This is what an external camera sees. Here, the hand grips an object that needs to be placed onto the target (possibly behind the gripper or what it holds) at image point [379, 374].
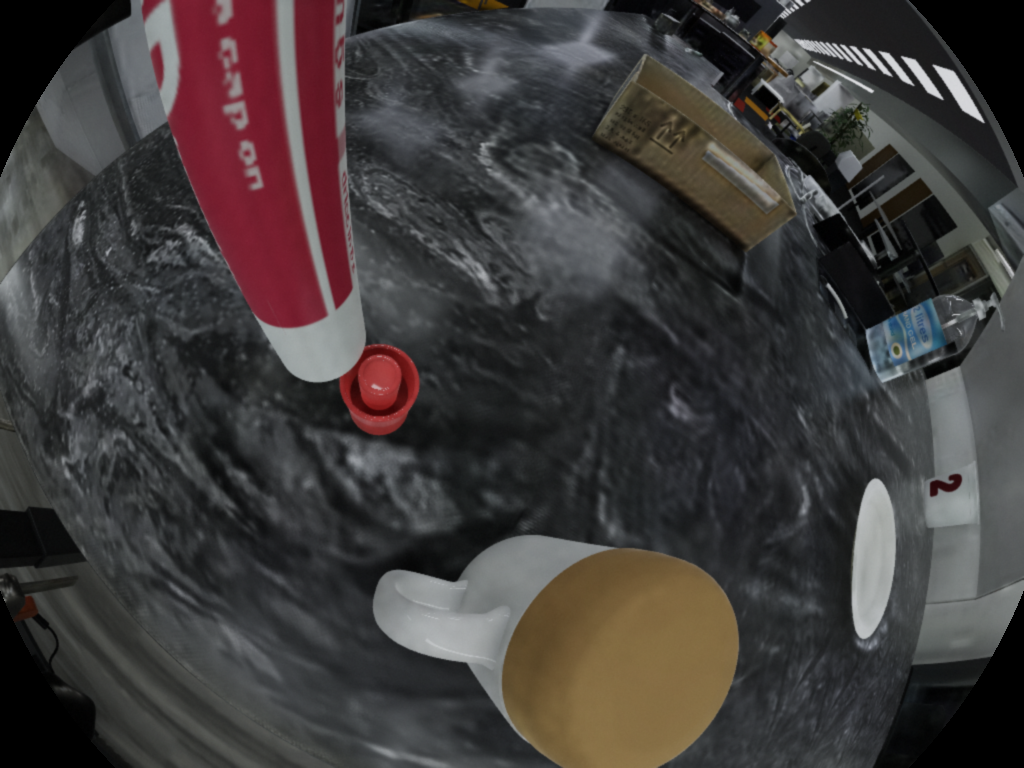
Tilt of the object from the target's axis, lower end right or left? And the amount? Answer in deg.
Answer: 4 deg right
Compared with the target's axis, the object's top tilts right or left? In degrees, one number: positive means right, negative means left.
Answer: -4
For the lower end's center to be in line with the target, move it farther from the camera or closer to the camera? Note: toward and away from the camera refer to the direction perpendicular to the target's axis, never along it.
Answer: closer
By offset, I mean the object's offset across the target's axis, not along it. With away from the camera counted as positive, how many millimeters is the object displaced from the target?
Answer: 3.9 mm
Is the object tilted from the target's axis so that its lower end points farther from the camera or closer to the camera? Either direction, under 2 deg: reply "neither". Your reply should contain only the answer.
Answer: closer
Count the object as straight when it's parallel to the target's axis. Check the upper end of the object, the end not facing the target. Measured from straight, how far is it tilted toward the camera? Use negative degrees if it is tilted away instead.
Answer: -6°
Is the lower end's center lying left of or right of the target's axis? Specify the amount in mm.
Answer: 10.7 mm left
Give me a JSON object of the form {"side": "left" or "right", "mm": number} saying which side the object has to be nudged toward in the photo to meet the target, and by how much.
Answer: {"side": "right", "mm": 10.7}
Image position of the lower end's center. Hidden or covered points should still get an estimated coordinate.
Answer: [322, 342]
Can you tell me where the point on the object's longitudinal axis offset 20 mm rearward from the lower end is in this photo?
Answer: [298, 273]
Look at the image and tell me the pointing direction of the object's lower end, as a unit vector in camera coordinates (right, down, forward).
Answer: [-0.24, 0.39, 0.89]
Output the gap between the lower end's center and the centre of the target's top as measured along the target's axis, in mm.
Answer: 12.1
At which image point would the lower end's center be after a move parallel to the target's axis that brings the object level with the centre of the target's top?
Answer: [329, 364]
